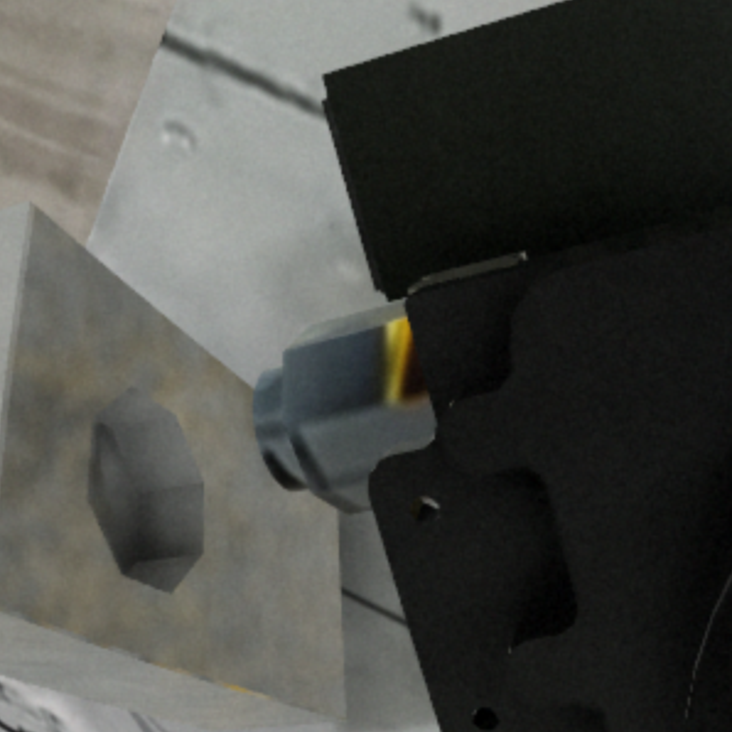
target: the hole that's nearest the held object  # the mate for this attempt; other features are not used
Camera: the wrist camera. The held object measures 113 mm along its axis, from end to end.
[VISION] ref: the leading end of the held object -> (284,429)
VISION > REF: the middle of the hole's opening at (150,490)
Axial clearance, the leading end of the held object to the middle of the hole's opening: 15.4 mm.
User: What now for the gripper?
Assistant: Shift the held object 5.6 mm down in the image and 20.0 mm closer to the camera. Then push it straight in.
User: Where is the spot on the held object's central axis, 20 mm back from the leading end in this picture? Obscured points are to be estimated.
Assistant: (396,404)
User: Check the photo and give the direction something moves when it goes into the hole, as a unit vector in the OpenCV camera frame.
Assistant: [-0.92, 0.27, 0.29]
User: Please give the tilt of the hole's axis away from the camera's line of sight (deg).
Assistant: 59 deg
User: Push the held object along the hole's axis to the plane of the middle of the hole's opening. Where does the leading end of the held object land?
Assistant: (203,445)
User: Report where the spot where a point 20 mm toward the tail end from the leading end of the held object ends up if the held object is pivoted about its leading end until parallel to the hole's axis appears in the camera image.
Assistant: (396,405)
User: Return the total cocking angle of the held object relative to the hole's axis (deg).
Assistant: 1 deg
